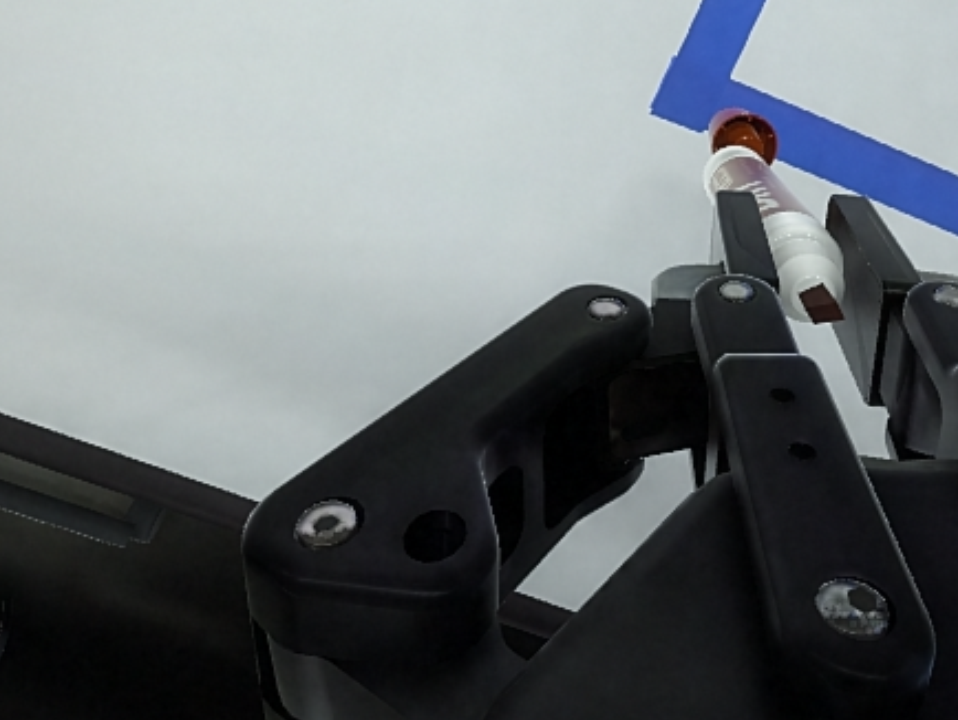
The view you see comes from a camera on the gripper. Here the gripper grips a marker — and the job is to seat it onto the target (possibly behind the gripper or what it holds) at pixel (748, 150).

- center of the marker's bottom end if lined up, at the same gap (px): (750, 152)
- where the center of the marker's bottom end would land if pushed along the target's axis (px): (733, 174)
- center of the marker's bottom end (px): (734, 177)
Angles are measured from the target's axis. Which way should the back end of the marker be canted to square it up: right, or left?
It should be canted right.
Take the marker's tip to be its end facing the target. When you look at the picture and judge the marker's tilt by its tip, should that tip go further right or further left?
The tip should go further left.
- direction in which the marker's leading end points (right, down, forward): [0.03, -0.16, 0.99]
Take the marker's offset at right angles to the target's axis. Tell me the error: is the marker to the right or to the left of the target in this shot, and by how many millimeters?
To the left, 4.0 millimeters
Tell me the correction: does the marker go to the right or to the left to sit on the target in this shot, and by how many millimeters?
To the right, 4.0 millimeters
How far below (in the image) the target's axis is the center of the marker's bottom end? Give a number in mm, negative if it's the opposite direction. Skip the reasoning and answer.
+6.9
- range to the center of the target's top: 25.0 cm
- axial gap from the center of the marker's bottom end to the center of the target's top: 3.0 mm
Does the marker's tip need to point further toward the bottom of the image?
No
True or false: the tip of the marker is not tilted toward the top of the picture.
True
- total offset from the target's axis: 8.0 mm
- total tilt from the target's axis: 4.9°
